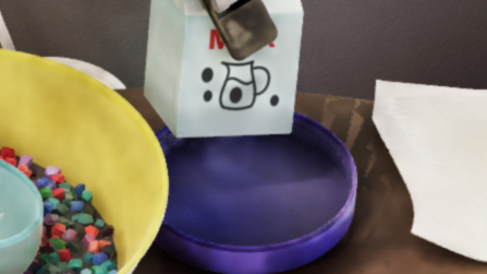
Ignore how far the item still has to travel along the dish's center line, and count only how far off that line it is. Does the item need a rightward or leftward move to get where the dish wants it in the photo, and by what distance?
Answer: Rightward, 12.2 mm

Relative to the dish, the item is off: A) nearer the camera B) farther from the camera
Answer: B

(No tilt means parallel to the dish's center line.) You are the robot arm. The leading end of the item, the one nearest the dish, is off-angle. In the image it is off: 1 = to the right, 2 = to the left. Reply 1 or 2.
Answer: 2

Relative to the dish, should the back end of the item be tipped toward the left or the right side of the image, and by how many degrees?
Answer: Toward the left side, 5 degrees

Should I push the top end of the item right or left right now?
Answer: Left

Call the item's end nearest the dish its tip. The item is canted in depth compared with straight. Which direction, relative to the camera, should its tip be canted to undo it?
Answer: Away from the camera

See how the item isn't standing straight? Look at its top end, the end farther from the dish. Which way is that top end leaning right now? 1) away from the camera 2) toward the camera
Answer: 1

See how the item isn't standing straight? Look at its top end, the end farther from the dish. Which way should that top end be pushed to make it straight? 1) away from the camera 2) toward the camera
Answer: 2
